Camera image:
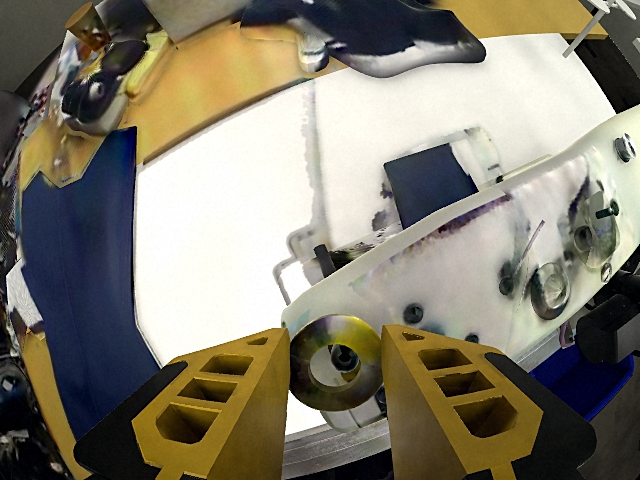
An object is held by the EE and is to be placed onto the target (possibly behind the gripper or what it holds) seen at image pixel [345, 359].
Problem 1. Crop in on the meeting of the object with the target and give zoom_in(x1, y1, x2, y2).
zoom_in(250, 270, 420, 440)
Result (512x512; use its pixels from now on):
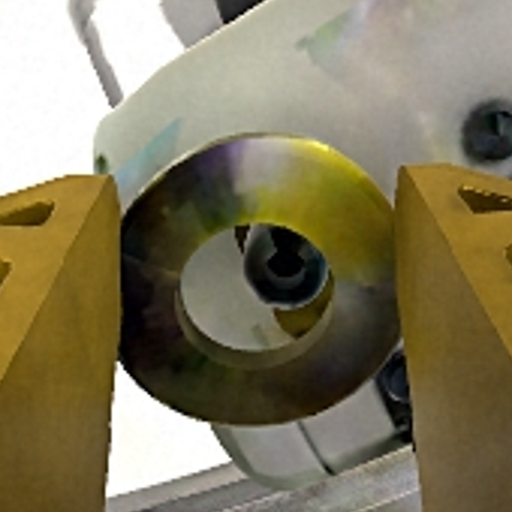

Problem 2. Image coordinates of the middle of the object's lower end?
x=253, y=280

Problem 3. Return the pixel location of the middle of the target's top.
x=286, y=269

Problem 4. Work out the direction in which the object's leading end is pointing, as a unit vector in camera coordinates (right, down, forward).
[0.05, 0.06, 1.00]

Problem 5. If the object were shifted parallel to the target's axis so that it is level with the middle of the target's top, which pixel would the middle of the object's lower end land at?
x=254, y=256

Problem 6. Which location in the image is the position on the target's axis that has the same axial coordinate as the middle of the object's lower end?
x=288, y=295

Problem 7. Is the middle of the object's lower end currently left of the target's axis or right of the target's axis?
left

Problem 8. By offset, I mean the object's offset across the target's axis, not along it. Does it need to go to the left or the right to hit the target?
right

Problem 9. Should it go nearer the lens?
No

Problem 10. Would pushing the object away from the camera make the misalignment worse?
No

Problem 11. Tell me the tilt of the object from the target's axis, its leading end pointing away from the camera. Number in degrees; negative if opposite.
-5

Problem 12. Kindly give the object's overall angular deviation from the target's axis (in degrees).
5
